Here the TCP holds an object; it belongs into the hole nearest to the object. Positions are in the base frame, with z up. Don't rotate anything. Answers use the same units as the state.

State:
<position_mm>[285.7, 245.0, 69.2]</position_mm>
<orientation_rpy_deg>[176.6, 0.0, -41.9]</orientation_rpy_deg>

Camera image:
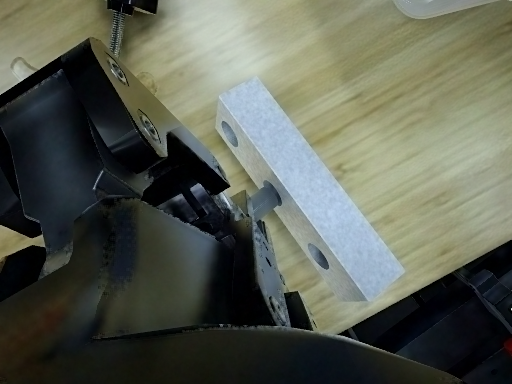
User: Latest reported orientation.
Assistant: [176.6, 0.0, -41.9]

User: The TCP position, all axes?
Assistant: [285.7, 245.0, 69.2]
